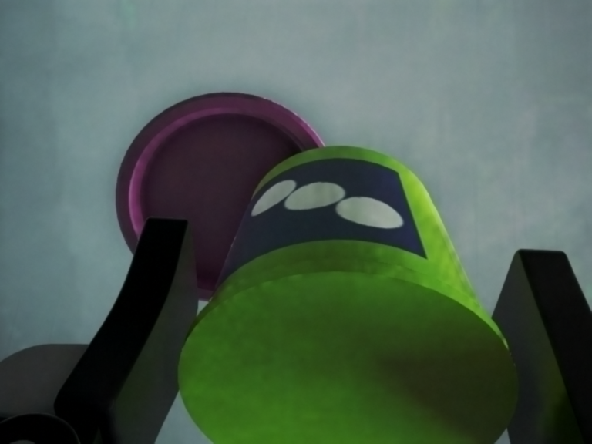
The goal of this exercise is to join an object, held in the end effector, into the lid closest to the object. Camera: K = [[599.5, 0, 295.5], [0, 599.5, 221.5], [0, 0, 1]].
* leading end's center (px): (340, 220)
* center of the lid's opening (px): (224, 204)
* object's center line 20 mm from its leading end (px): (337, 281)
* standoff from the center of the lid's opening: 8.8 mm
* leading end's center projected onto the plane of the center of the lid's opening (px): (340, 211)
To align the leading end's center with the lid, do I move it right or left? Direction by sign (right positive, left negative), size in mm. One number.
-25.8
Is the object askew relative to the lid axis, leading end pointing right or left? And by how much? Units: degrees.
0.8° right
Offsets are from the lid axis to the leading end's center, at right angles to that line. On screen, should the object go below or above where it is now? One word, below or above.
above
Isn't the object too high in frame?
No
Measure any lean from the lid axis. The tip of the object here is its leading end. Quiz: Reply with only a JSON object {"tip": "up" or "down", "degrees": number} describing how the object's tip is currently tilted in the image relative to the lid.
{"tip": "up", "degrees": 19.9}
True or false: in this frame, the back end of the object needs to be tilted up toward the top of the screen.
True
